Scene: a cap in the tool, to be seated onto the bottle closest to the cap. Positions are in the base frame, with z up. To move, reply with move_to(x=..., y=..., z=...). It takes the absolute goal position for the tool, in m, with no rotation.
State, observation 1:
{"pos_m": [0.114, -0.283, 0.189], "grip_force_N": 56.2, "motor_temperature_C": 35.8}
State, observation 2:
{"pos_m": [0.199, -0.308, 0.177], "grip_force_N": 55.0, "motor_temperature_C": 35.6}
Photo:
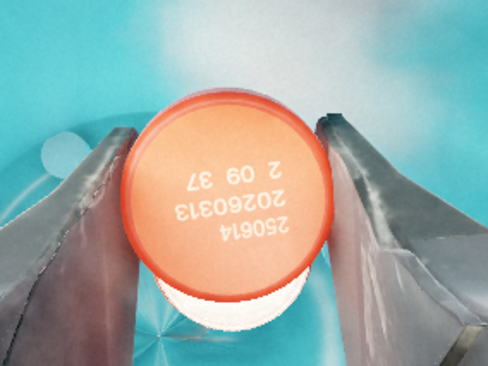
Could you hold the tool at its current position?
move_to(x=0.199, y=-0.308, z=0.177)
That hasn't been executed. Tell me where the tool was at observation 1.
[0.114, -0.283, 0.189]
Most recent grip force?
55.0 N
